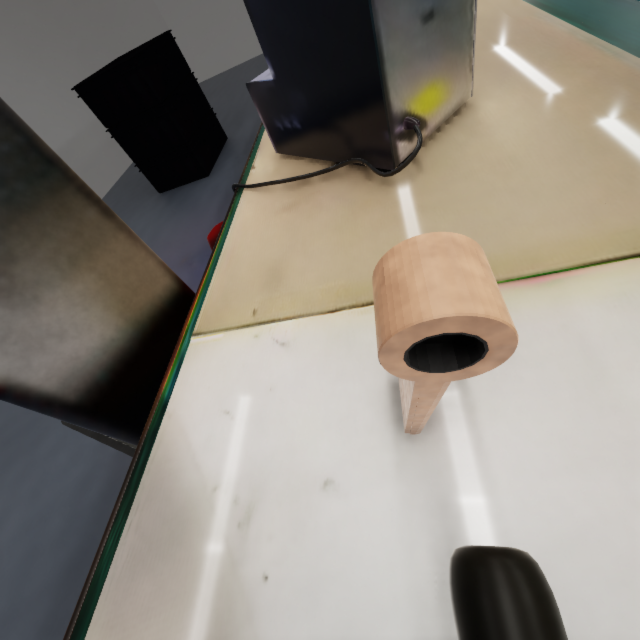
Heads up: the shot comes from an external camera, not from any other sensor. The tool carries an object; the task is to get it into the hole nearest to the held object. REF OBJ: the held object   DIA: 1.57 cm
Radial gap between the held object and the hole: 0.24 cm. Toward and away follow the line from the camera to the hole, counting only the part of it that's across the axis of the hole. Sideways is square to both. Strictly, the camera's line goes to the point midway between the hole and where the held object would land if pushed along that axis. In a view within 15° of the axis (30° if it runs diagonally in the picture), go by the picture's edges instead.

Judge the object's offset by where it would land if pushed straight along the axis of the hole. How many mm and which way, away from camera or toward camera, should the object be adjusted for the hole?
6.7 mm away from the camera.
